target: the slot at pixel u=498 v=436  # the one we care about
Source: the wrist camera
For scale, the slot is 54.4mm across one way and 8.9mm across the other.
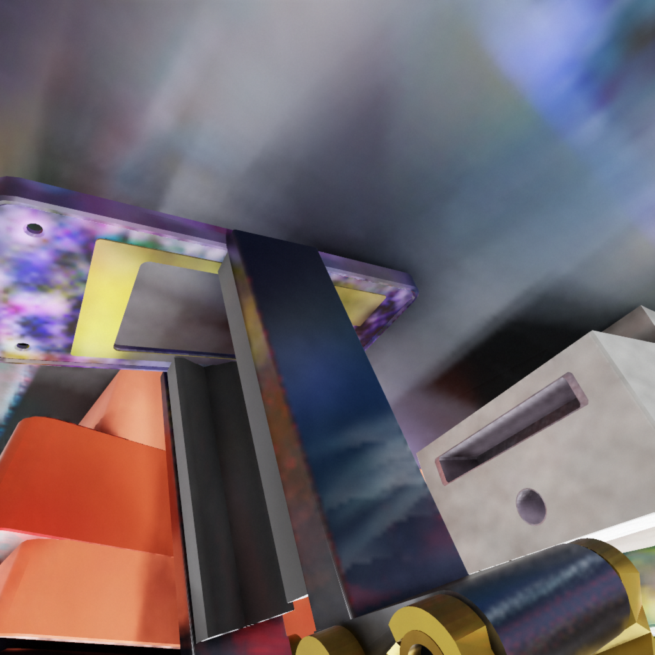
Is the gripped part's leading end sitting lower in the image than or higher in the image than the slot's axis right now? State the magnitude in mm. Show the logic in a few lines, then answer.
Leading end at [373, 333], slot at [498, 436]
Gap along the axis ≈ 28.3 mm
Pushed straight in, it lands at [437, 342]
Its miss has a component of 87.2 px toward the top of the picture
Scale that way ≈ 3.02 px/mm
Offset = 87.2 / 3.02 = 28.9 mm
Final answer: Higher, 28.9 mm

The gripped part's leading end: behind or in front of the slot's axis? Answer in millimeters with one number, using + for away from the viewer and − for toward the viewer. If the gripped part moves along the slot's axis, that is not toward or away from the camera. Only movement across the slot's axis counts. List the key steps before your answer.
Leading end at [373, 333], slot at [498, 436]
Gap along the axis ≈ 28.3 mm
Pushed straight in, it lands at [437, 342]
Its miss has a component of 65.6 px away from the viewer
Scale that way ≈ 2.27 px/mm
Offset = 65.6 / 2.27 = 28.9 mm
Final answer: 28.9

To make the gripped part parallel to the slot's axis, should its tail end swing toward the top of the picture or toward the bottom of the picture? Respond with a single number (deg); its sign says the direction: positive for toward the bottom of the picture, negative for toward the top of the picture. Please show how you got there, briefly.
Leading end at [373, 333]
50 mm back along its center line: [231, 315]
If it were straight, that would be at [226, 312]
The difference has a component of 3.8 px toward the bottom of the picture
At about 3.6 px/mm, that's 3.8 / 3.6 = 1.1 mm
Its tail end leans asin(1.1 / 50) = 1° that way, so its leading end points toward the top of the picture
Final answer: -1

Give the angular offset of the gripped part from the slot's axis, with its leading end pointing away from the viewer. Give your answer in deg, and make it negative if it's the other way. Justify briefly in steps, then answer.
If it were straight, the gripped part would be seen about 56° from end-on
It's seen about 51° from end-on
Its tail end leans 56 - 51 = 5° toward the viewer, so its leading end points away from the viewer
Final answer: 5

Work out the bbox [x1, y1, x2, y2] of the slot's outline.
[438, 376, 581, 483]

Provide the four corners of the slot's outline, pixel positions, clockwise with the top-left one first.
[438, 457], [564, 376], [581, 406], [447, 483]

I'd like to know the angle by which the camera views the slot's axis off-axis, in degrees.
40°
